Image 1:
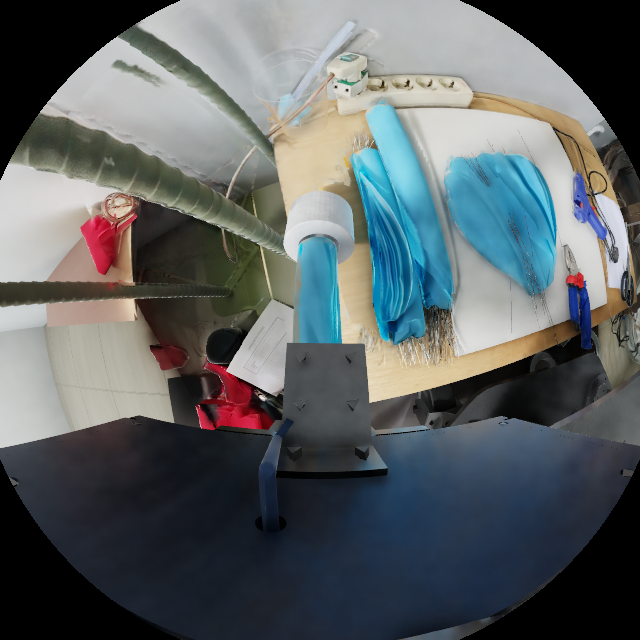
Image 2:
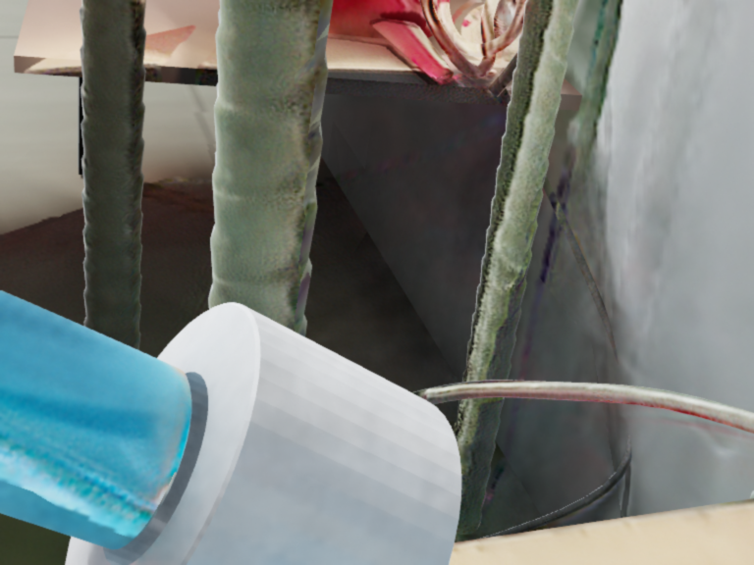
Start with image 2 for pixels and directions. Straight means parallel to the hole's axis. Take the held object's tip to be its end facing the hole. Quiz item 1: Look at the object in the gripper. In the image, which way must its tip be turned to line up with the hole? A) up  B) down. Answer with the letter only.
B
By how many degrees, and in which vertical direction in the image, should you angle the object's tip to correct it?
3° down
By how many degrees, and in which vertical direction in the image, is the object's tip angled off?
3° up
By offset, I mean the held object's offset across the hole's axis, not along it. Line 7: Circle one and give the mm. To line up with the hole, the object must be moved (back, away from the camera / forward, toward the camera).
Forward, toward the camera, 1 mm
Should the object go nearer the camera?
Yes
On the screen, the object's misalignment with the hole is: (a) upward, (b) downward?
(a) upward
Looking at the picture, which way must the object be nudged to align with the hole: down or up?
Down
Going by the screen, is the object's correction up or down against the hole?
The correction is down on the screen.
